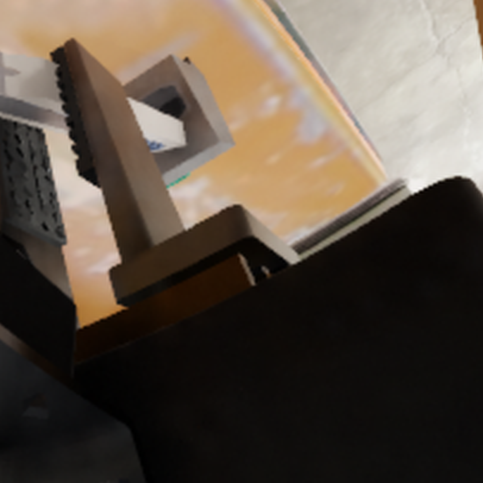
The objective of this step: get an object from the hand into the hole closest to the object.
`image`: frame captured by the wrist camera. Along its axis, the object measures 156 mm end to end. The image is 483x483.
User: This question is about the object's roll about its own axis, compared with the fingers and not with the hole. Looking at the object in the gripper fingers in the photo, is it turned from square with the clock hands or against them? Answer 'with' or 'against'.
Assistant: with

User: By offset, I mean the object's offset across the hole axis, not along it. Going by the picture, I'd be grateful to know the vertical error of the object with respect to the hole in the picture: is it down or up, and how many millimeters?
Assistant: Down, 11.6 mm

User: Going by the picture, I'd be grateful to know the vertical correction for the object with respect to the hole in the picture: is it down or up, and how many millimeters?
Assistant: Up, 11.6 mm

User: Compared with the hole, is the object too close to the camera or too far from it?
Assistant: Too close

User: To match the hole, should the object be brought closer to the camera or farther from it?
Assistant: Farther

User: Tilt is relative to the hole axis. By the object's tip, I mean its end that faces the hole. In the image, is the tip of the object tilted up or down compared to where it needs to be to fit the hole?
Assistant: down
